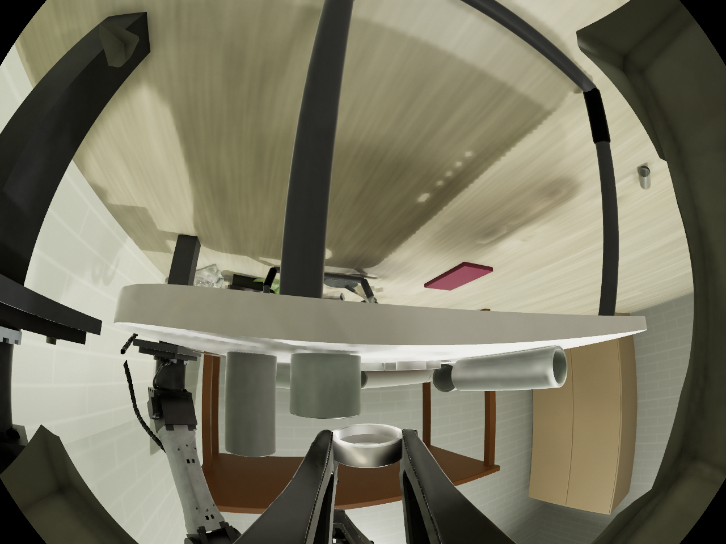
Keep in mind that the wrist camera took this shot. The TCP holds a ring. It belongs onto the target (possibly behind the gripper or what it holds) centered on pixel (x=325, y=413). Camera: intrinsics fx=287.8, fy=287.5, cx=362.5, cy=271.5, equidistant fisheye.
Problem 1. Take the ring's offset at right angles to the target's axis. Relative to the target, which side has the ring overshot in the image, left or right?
Right
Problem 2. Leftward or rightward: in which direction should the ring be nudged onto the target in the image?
Leftward
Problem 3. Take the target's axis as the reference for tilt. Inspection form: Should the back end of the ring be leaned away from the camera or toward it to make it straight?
The back end should be leaned 6.3° toward the camera.
